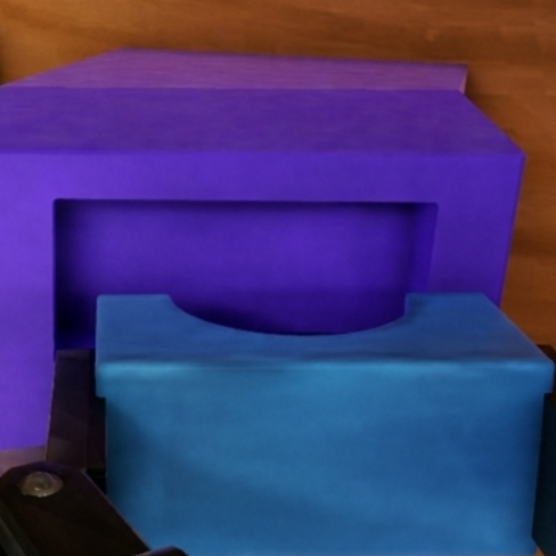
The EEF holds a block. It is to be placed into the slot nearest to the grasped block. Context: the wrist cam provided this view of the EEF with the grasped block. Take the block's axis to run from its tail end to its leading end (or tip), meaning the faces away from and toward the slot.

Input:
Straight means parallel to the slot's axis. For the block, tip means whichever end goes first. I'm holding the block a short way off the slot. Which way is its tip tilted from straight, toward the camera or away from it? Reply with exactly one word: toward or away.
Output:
away
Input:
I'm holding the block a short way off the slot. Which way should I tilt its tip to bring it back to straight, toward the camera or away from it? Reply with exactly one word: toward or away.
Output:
toward
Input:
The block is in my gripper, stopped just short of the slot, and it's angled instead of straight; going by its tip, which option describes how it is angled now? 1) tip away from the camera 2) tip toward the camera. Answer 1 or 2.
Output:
1
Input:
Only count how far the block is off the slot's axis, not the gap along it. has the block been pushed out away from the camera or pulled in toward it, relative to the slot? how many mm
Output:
pushed out away from the camera, 12.5 mm
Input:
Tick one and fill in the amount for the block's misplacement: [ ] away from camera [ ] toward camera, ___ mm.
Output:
Away from camera, 12.5 mm
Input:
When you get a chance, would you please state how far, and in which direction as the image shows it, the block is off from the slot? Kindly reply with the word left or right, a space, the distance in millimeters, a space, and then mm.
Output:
right 3.1 mm
